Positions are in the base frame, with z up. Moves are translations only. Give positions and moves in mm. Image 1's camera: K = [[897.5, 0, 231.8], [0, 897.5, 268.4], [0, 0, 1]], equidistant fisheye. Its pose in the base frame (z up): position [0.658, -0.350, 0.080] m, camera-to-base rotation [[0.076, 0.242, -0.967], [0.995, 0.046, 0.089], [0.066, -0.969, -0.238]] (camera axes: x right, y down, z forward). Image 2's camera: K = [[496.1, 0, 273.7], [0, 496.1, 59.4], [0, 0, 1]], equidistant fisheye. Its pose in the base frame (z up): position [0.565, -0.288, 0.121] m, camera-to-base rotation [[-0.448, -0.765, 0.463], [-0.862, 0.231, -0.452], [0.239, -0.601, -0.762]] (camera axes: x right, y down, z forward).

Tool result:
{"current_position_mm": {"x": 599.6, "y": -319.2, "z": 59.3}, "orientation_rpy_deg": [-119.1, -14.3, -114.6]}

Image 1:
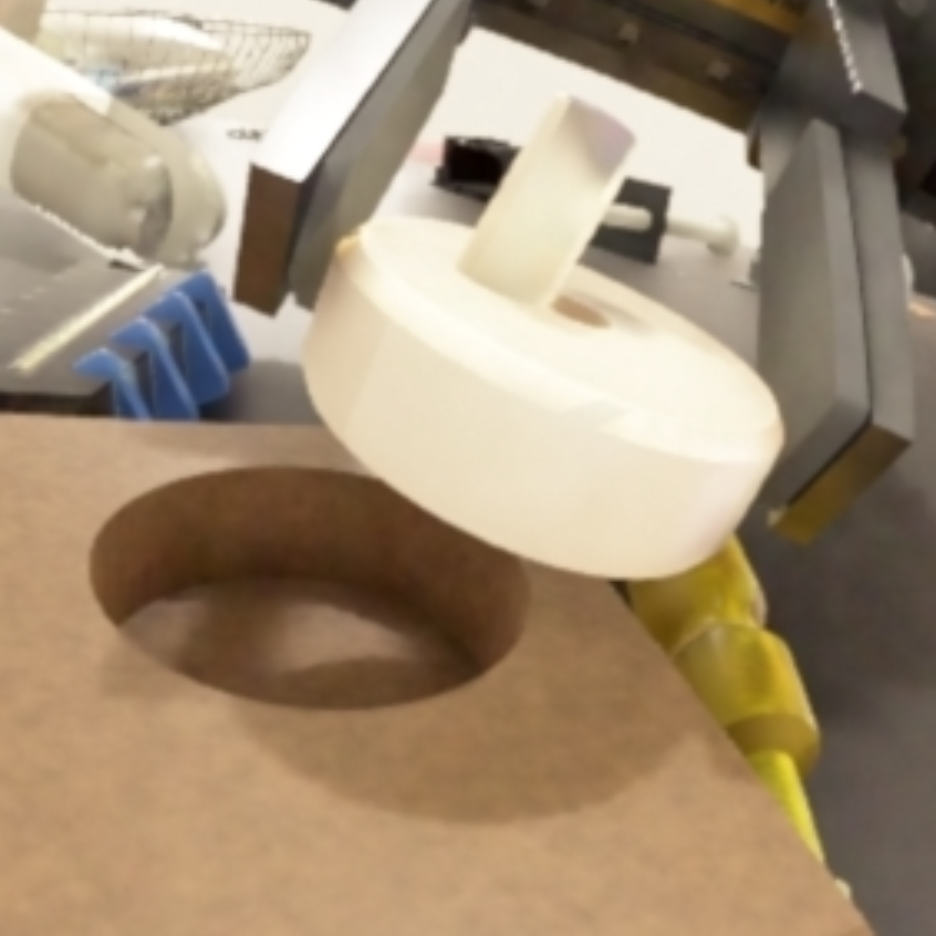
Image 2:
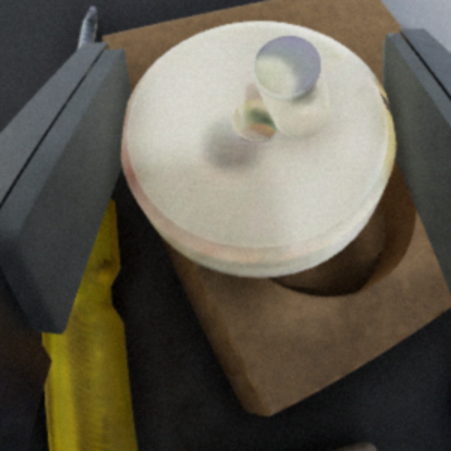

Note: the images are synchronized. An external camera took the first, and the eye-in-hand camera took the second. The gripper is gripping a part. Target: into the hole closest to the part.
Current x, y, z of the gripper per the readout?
{"x": 599.6, "y": -319.2, "z": 59.3}
